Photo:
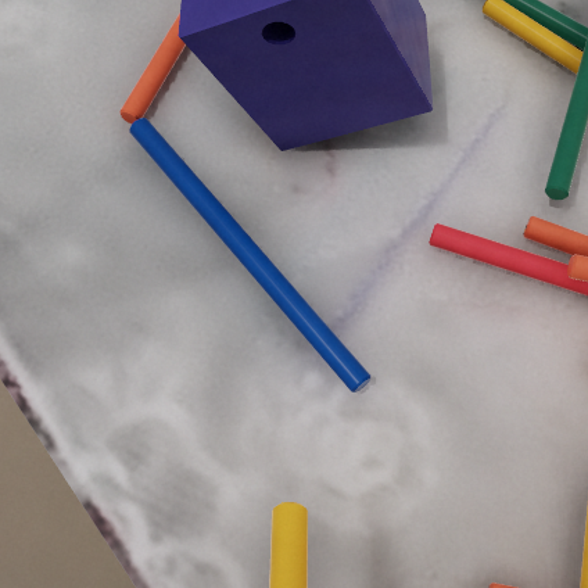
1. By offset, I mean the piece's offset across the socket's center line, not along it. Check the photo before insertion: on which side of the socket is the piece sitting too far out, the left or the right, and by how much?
The right, 3.0 mm

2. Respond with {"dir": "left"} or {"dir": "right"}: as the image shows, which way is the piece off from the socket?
{"dir": "right"}

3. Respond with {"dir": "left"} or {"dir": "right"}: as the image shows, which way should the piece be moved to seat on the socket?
{"dir": "left"}

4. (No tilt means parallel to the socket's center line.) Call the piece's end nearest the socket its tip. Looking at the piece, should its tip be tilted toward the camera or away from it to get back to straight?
toward
